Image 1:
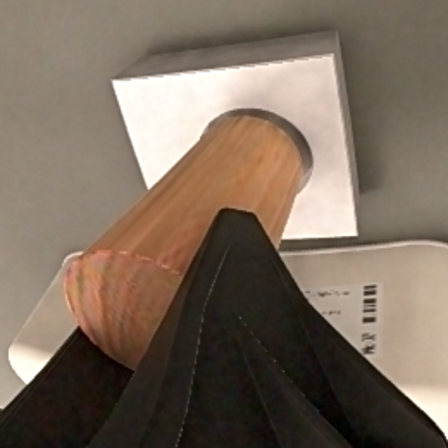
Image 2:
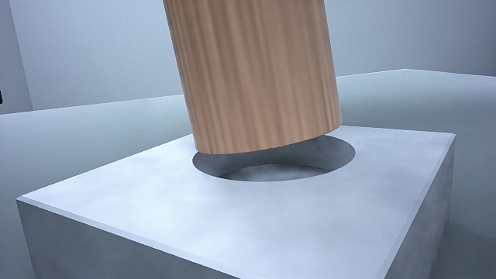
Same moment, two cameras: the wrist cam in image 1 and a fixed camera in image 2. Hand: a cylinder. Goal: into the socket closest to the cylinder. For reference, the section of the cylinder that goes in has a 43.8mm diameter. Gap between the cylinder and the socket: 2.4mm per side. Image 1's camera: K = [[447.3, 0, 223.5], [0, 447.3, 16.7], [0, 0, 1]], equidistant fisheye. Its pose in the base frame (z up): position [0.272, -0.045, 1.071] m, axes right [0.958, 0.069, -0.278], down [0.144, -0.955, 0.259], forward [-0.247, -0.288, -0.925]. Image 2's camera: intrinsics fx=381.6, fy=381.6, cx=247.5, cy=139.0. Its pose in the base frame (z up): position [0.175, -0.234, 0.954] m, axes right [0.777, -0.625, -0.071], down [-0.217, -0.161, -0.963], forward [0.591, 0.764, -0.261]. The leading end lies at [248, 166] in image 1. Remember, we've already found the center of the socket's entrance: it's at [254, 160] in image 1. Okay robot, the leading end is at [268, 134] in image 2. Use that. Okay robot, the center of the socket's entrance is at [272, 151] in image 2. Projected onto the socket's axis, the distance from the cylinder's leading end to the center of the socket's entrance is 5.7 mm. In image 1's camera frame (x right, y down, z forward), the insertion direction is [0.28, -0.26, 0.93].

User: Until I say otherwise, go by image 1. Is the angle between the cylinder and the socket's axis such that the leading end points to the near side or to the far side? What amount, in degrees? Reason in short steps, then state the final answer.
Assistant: Leading end at [248, 166]
50 mm back along its center line: [206, 233]
If it were straight, that would be at [210, 251]
The difference has a component of 13.7 px to the near side
At about 2.12 px/mm, that's 13.7 / 2.12 = 6.5 mm
Its rear end leans asin(6.5 / 50) = 7° that way, so its leading end points to the far side
Answer: 7° to the far side
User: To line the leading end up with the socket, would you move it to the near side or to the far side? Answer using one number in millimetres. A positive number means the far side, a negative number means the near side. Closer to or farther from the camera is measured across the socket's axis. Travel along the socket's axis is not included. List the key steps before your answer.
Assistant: Image 1: leading end at [248, 166], socket at [254, 160]
Image 2: leading end at [268, 134], socket at [272, 151]
Let g be the gap along the axis, d the offset away from image 1's camera, and s the offset to the right in image 1
s ≈ -1.1 mm
In image 1 it looks 3.2 mm out along the axis: 0.58 g + 0.81 d = 3.2
In image 2 it looks 5.3 mm out along the axis: 0.96 g - 0.26 d + 0.14 s = 5.3
Solving: g = 5.7 mm, d = -0.1 mm
Answer: +0.1
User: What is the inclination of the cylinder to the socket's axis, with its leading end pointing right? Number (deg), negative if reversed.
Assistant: +4
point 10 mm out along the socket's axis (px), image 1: [248, 173]
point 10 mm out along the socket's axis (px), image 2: [270, 119]
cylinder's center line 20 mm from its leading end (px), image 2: [255, 67]
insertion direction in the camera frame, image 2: [0.07, 0.96, 0.26]
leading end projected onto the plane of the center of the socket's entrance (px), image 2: [269, 152]
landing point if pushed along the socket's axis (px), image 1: [251, 158]
